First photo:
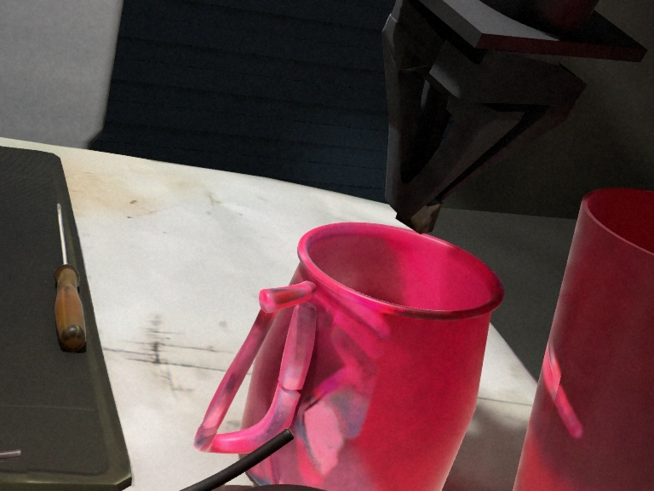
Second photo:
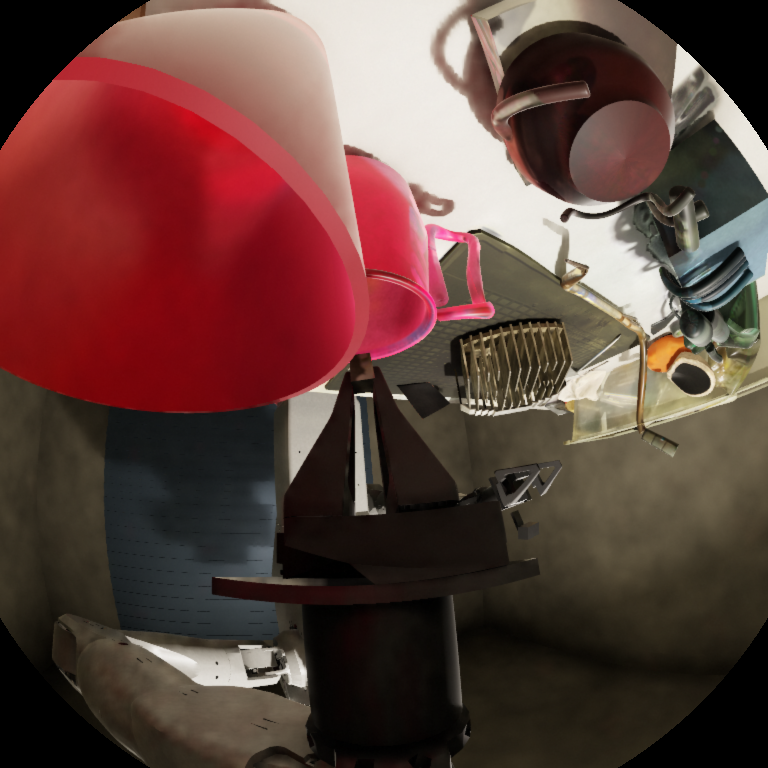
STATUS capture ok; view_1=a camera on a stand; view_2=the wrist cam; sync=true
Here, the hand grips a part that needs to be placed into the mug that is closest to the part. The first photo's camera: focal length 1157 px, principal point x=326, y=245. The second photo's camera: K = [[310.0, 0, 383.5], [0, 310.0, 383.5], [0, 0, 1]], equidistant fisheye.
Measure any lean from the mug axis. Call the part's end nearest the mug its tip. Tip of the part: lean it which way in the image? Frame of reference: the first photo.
Right

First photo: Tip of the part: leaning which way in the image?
Left

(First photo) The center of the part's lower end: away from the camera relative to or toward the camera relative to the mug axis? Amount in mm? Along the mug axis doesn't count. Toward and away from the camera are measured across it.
7.1 mm toward

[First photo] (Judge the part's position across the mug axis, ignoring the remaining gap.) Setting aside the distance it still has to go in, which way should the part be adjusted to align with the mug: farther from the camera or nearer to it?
Farther

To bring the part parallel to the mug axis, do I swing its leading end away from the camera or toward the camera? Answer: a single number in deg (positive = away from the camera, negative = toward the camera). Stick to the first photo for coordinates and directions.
-3.0
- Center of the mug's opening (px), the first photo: x=401, y=265
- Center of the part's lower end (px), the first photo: x=414, y=224
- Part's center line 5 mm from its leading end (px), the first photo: x=418, y=213
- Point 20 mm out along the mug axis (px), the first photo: x=412, y=223
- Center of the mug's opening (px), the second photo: x=348, y=327
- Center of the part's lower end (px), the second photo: x=360, y=361
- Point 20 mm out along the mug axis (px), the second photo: x=350, y=362
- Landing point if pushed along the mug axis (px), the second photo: x=357, y=322
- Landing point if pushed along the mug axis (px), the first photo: x=402, y=271

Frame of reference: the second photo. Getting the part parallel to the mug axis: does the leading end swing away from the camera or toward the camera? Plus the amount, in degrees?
4.4 deg toward
